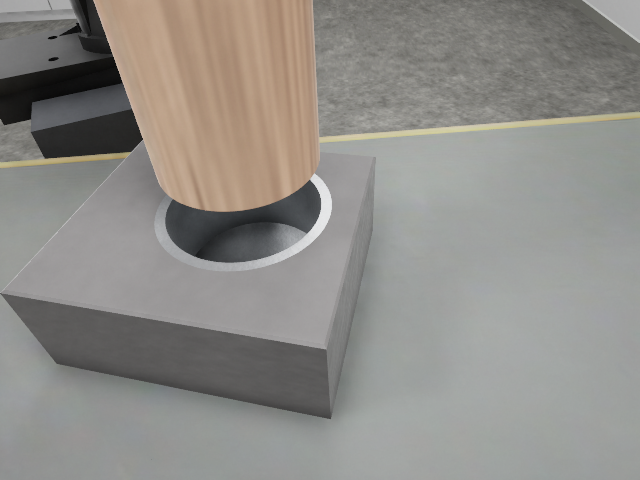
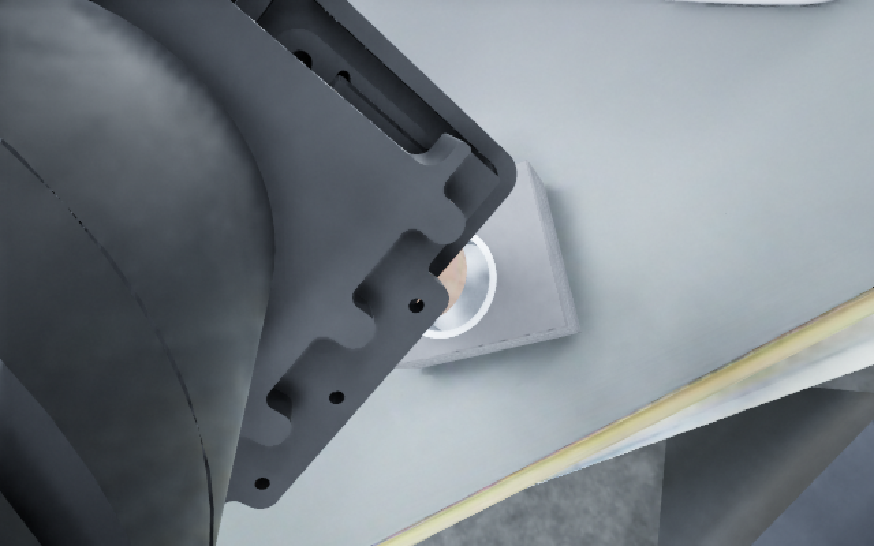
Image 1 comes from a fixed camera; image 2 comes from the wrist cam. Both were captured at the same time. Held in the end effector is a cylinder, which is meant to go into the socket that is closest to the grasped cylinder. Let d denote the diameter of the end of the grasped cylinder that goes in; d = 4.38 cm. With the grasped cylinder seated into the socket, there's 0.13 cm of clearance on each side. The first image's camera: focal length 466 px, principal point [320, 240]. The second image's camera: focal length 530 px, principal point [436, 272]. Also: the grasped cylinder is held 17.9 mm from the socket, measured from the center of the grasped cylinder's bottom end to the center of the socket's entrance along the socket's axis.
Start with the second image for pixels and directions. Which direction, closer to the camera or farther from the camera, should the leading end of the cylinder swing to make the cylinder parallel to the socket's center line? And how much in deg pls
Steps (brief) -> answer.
Leading end at [419, 272]
10 mm back along its center line: [409, 268]
If it were straight, that would be at [409, 268]
The difference has a component of 0.3 px farther from the camera
At about 2.12 px/mm, that's 0.3 / 2.12 = 0.1 mm
Its rear end leans asin(0.1 / 10) = 1° that way, so its leading end points closer to the camera
So: 1° farther

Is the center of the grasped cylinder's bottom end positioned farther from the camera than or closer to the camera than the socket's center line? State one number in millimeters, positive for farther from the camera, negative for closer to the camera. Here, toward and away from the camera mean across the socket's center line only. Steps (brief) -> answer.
The second image: leading end at [419, 272], socket at [441, 280]
The first image: leading end at [239, 159], socket at [243, 206]
Let g be the gap along the axis, d the offset away from the second image's camera, and s the offset downward in the second image
s ≈ 0.2 mm
In the second image it looks 9.9 mm out along the axis: 0.42 g + 0.91 d = 9.9
In the first image it looks 12.7 mm out along the axis: 0.79 g - 0.55 d + 0.29 s = 12.7
Solving: g = 17.8 mm, d = 2.6 mm
So: 2.6
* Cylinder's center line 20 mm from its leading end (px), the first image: [225, 90]
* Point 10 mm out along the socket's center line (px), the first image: [238, 179]
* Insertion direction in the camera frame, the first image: [0.05, 0.72, 0.69]
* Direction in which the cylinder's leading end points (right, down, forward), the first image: [0.04, 0.71, 0.70]
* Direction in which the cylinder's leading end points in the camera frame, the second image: [0.41, 0.19, 0.89]
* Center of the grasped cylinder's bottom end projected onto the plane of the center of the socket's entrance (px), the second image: [436, 279]
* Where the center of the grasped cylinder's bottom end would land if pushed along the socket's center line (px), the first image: [249, 210]
